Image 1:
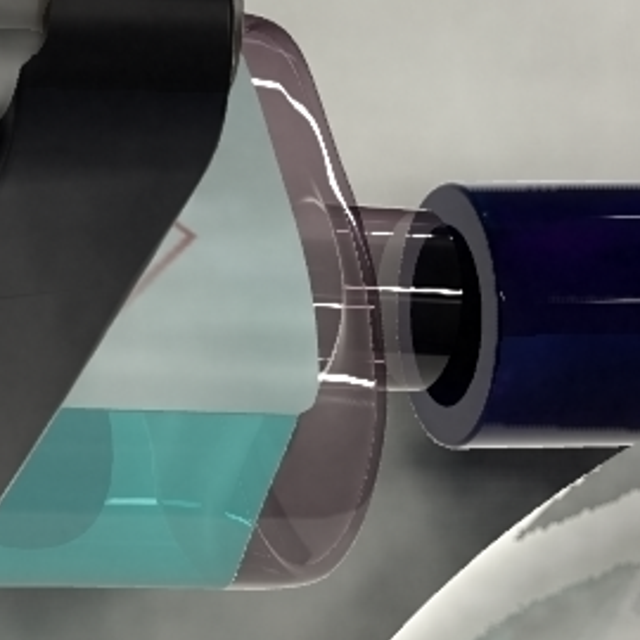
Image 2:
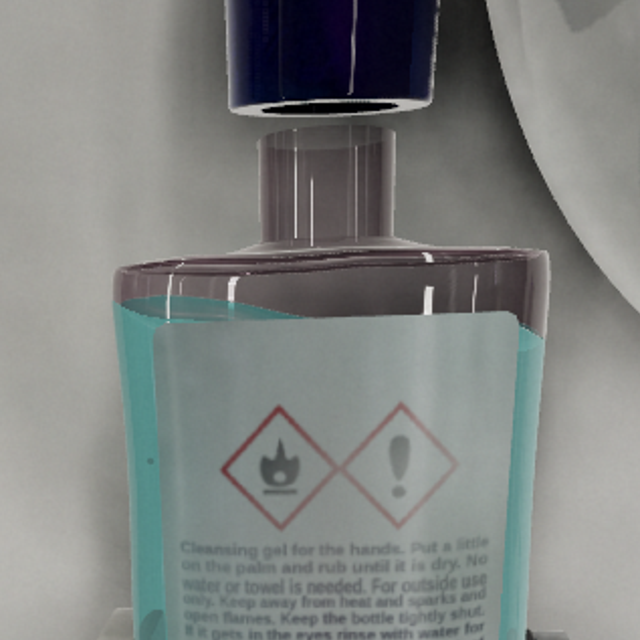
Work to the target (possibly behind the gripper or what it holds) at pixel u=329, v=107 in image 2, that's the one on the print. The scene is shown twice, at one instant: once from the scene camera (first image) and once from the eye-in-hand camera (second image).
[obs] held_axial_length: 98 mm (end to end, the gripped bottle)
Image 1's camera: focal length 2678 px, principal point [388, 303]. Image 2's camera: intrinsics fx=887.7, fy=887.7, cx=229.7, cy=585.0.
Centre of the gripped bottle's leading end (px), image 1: [417, 299]
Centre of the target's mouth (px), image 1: [446, 315]
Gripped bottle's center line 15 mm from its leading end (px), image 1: [251, 292]
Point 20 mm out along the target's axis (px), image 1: [219, 320]
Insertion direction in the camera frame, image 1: [0.92, -0.02, 0.39]
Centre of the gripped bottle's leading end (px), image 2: [326, 138]
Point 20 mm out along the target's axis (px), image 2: [328, 296]
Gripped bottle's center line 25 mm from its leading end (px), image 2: [326, 371]
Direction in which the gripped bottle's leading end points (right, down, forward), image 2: [-0.03, -0.95, -0.30]
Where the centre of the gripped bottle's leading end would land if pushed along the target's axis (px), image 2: [326, 105]
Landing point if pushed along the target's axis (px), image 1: [452, 299]
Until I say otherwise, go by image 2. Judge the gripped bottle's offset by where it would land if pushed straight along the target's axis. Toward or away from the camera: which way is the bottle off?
Toward the camera
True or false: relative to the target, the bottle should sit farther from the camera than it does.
True
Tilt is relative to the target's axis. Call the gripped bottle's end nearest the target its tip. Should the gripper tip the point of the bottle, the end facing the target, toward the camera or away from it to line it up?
Toward the camera
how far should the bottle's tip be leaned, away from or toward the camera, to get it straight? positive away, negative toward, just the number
-5.4°
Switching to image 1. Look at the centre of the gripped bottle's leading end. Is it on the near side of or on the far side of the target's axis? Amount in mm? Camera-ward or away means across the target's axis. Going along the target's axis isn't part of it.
Near side, 1.2 mm
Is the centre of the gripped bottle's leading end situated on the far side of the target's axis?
No
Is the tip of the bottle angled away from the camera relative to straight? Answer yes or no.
yes
